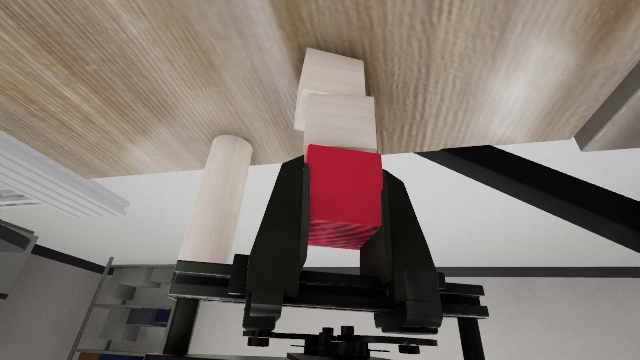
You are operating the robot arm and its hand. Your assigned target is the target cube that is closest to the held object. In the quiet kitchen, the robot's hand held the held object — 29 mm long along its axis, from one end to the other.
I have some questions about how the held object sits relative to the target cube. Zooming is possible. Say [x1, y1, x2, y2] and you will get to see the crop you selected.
[260, 120, 420, 280]
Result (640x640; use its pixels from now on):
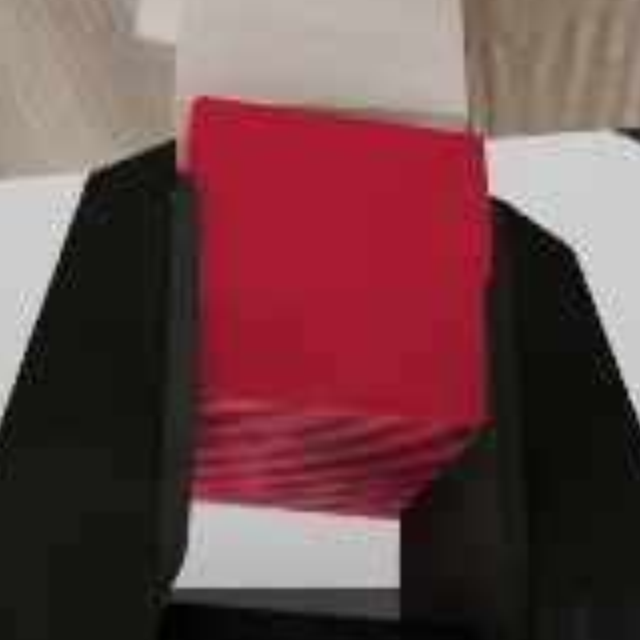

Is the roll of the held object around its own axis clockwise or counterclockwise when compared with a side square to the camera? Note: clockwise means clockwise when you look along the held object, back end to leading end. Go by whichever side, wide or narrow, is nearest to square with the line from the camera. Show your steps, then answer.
Across its leading end, its midline runs from [173, 175] to [439, 210]
Square to the camera, that would run from [172, 191] to [446, 194]
So it's rolled about 13° clockwise
So: Clockwise

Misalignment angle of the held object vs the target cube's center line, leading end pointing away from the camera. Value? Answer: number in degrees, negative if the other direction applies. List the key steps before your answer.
Leading end at [308, 193]
20 mm back along its center line: [306, 370]
If it were straight, that would be at [304, 368]
The difference has a component of 2.1 px away from the camera
At about 4.37 px/mm, that's 2.1 / 4.37 = 0.5 mm
Its back end leans asin(0.5 / 20) = 1° that way, so its leading end points toward the camera
So: -1

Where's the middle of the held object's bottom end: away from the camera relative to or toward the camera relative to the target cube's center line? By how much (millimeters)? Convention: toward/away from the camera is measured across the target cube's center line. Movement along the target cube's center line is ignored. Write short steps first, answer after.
Leading end at [308, 193], target cube at [310, 188]
Gap along the axis ≈ 4.5 mm
Pushed straight on, it lands at [309, 158]
Its miss has a component of 30.7 px toward the camera
Scale that way ≈ 5.19 px/mm
Offset = 30.7 / 5.19 = 5.9 mm
So: 5.9 mm toward

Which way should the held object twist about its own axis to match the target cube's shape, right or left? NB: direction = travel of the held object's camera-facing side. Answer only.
Left

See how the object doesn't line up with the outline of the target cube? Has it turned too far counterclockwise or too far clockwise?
clockwise
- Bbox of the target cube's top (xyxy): [170, 100, 471, 261]
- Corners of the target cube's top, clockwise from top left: [170, 100], [471, 115], [426, 261], [179, 249]
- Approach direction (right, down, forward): [0.05, -0.86, 0.51]
